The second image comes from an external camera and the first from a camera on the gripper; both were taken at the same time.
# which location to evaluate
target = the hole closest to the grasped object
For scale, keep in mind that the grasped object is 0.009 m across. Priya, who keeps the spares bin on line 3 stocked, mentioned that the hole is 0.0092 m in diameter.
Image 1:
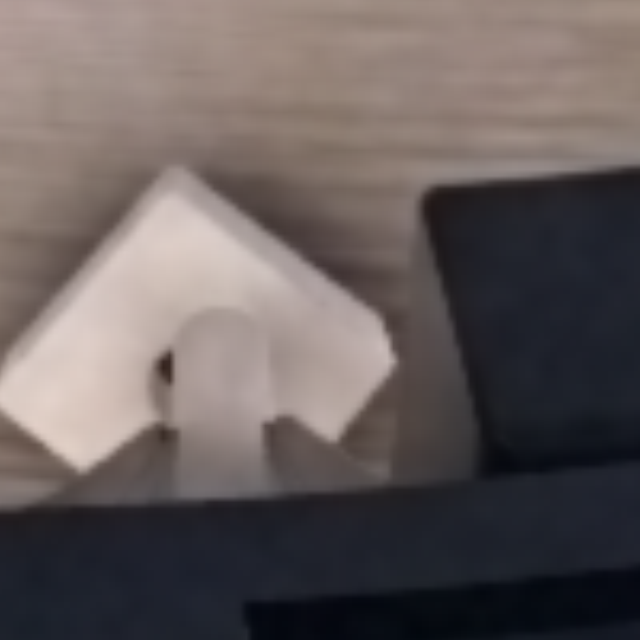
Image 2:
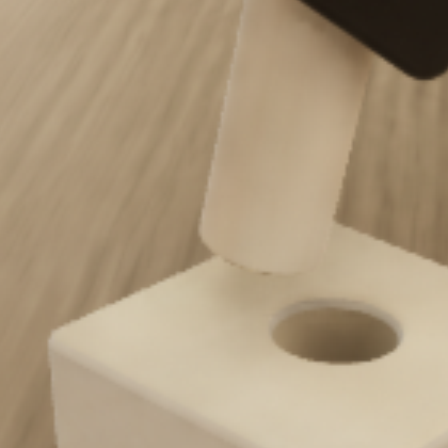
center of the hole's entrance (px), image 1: x=198, y=388
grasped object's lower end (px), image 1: x=220, y=347
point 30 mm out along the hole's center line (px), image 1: x=191, y=484
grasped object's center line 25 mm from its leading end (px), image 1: x=223, y=473
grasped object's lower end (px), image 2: x=261, y=247
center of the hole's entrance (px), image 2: x=336, y=326
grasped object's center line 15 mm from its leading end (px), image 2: x=304, y=49
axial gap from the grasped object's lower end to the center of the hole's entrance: 4.9 mm
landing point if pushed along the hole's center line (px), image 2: x=260, y=307
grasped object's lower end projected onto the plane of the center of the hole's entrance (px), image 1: x=220, y=334

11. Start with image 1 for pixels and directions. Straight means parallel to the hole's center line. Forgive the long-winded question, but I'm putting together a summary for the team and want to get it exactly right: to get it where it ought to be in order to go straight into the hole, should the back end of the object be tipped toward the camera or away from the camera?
Toward

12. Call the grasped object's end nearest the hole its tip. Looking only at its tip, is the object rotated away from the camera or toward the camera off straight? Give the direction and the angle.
Toward the camera, 10.9°

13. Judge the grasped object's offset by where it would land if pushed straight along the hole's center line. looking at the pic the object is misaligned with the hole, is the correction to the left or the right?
to the left

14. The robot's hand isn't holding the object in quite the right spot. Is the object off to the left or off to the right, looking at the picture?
It's off to the right.

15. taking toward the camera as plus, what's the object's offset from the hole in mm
+5.7 mm

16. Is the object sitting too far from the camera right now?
No

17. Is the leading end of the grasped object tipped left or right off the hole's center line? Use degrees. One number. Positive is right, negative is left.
-1.4

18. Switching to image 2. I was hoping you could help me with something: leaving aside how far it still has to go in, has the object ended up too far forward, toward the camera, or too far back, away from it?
back

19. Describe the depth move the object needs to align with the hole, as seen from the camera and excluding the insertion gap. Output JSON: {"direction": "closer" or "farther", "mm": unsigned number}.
{"direction": "closer", "mm": 2.4}

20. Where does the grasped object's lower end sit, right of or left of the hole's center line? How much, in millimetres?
left, 5.5 mm

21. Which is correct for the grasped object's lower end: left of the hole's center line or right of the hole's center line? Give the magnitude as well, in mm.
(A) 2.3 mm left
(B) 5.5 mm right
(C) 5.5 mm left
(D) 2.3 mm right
C
